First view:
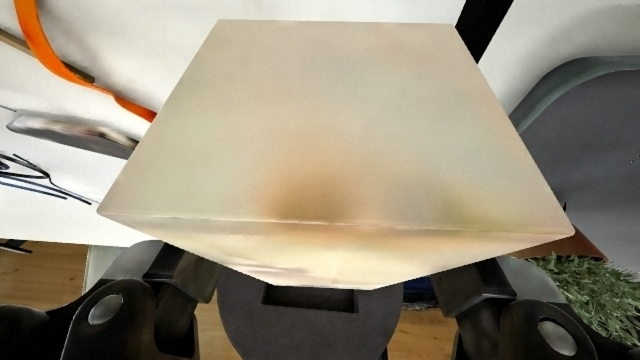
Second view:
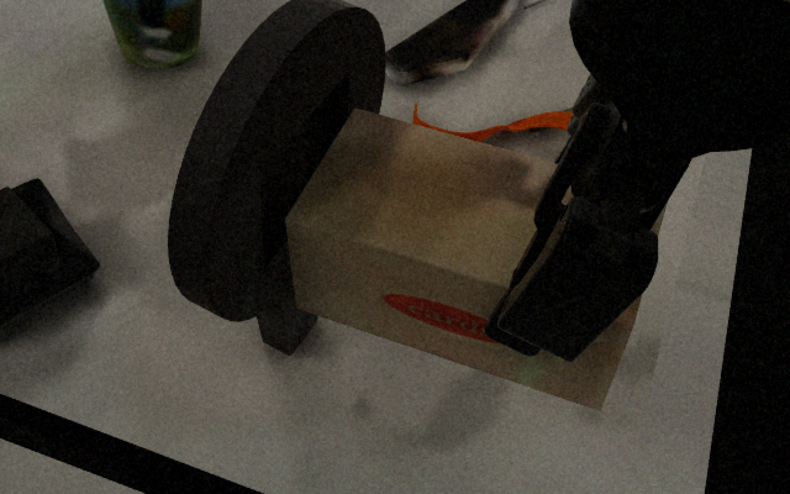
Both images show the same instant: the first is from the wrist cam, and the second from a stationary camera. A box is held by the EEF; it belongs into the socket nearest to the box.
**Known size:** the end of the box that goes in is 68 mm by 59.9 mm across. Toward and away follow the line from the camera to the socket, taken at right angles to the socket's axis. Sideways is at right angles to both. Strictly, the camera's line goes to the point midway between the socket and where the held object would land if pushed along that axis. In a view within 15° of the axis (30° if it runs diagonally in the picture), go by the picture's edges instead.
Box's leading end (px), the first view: [323, 243]
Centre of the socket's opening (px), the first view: [314, 263]
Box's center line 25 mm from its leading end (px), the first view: [324, 234]
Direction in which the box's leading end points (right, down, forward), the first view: [0.00, 0.51, 0.86]
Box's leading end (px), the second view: [324, 208]
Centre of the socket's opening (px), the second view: [306, 170]
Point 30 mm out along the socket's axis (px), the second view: [368, 198]
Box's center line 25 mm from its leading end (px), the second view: [378, 225]
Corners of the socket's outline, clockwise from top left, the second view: [350, 70], [344, 171], [264, 269], [259, 170]
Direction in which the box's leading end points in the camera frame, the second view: [-0.93, -0.29, 0.22]
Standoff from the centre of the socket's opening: 12 mm
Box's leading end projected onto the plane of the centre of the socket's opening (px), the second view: [300, 197]
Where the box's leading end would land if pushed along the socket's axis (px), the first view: [322, 248]

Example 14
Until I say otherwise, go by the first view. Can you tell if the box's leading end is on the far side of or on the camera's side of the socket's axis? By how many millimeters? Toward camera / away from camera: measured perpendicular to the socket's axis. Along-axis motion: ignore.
13 mm to the far side

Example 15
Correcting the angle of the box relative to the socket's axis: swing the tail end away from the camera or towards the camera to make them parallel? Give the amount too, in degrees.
6° away

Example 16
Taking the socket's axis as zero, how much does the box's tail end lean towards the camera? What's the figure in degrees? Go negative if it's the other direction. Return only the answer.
6

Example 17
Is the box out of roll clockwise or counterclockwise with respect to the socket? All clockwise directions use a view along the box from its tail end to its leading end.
Counterclockwise

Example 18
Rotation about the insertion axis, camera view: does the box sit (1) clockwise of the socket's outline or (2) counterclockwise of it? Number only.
2

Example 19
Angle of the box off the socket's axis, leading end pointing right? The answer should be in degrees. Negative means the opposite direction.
5
